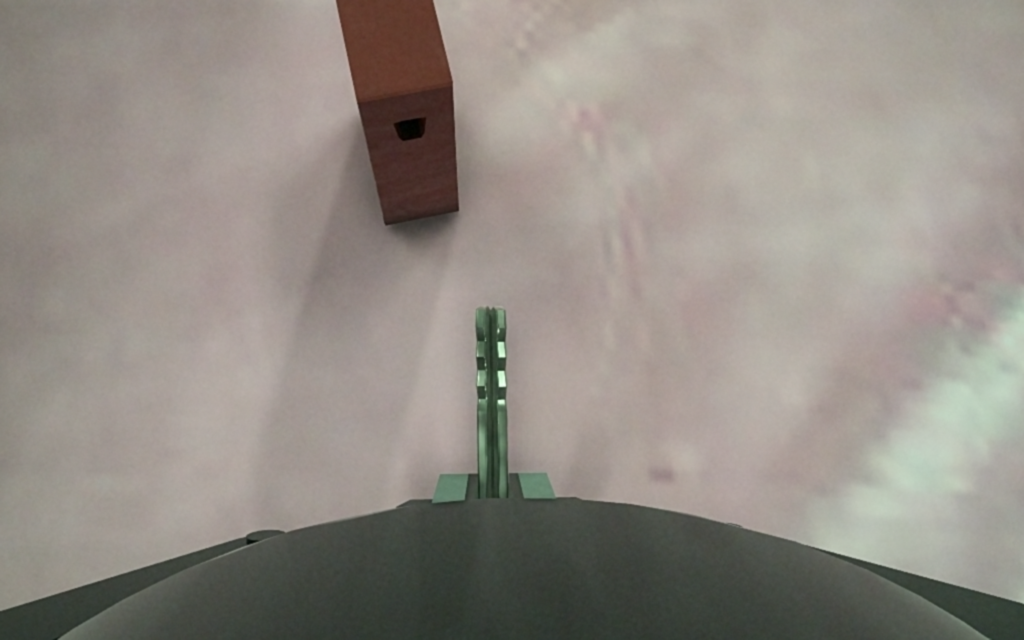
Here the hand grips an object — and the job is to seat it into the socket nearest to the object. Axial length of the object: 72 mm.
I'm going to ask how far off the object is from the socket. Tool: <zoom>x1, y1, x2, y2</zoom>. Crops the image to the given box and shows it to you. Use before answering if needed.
<zoom>190, 10, 730, 550</zoom>
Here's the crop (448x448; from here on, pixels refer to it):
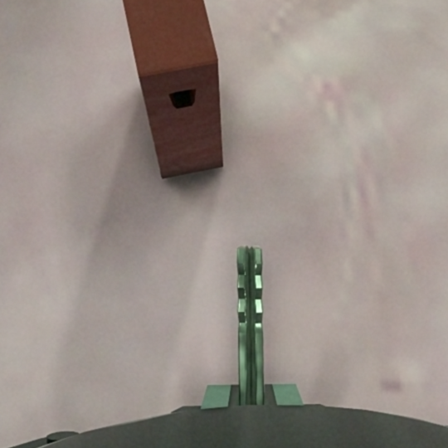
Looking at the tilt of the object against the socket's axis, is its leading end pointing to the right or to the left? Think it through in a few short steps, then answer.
Leading end at [249, 244]
30 mm back along its center line: [251, 387]
If it were straight, that would be at [282, 385]
The difference has a component of 31.0 px to the left
At about 4.92 px/mm, that's 31.0 / 4.92 = 6.3 mm
Its tail end leans asin(6.3 / 30) = 12° that way, so its leading end points to the right
So: right
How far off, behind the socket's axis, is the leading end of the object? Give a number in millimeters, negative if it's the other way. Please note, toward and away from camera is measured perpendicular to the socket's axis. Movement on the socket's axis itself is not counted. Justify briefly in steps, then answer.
Leading end at [249, 244], socket at [183, 99]
Gap along the axis ≈ 34.9 mm
Pushed straight in, it lands at [214, 99]
Its miss has a component of 6.6 px away from the viewer
Scale that way ≈ 2.29 px/mm
Offset = 6.6 / 2.29 = 2.9 mm
So: 2.9
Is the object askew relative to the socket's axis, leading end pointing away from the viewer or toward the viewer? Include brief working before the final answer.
If it were straight, the object would be seen about 71° from end-on
It's seen about 94° from end-on
Its tail end leans 94 - 71 = 23° away from the viewer, so its leading end points toward the viewer
So: toward
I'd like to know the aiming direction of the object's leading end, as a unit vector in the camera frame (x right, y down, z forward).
[-0.01, -1.00, -0.08]
